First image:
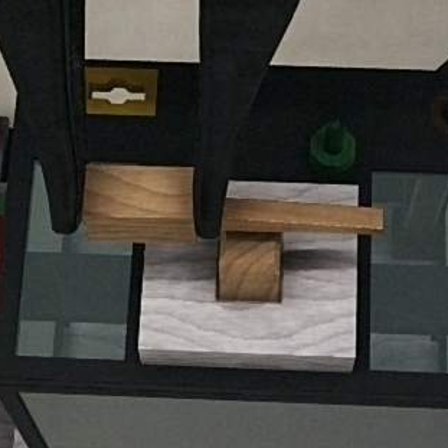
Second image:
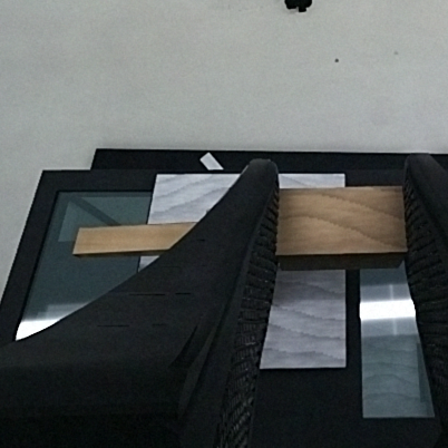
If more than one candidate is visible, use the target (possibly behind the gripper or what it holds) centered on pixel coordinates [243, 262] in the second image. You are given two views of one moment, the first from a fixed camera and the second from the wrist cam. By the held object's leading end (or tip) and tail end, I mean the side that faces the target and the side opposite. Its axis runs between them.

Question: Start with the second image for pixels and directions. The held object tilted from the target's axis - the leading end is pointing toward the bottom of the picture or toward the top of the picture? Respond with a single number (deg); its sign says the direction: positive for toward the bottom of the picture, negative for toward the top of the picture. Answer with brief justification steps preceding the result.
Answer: Leading end at (241, 240)
10 mm back along its center line: (235, 230)
If it were straight, that would be at (235, 232)
The difference has a component of 1.3 px toward the top of the picture
At about 4.7 px/mm, that's 1.3 / 4.7 = 0.3 mm
Its tail end leans asin(0.3 / 10) = 2° that way, so its leading end points toward the bottom of the picture
So: +2

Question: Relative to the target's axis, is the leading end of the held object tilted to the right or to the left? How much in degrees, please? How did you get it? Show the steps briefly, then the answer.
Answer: Leading end at (241, 240)
10 mm back along its center line: (235, 230)
If it were straight, that would be at (235, 232)
The difference has a component of 0.6 px to the left
At about 4.44 px/mm, that's 0.6 / 4.44 = 0.1 mm
Its tail end leans asin(0.1 / 10) = 1° that way, so its leading end points to the right
So: 1 deg right

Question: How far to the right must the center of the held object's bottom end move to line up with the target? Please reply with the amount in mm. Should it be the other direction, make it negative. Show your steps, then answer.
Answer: Leading end at (241, 240), target at (243, 262)
Gap along the axis ≈ 31.6 mm
Pushed straight on, it lands at (256, 262)
Its miss has a component of 13.0 px to the right
Scale that way ≈ 3.43 px/mm
Offset = 13.0 / 3.43 = 3.8 mm
So: -3.8
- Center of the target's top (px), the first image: (250, 265)
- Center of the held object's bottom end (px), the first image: (235, 220)
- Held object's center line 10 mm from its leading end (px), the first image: (236, 205)
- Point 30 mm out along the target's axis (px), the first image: (250, 223)
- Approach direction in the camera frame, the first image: [0.03, 0.33, 0.94]
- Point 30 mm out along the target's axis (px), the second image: (226, 242)
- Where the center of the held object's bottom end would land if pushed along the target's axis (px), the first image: (236, 264)

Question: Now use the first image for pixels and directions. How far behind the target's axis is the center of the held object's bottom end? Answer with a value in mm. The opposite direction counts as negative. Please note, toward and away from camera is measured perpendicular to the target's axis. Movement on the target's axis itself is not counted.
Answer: +0.2
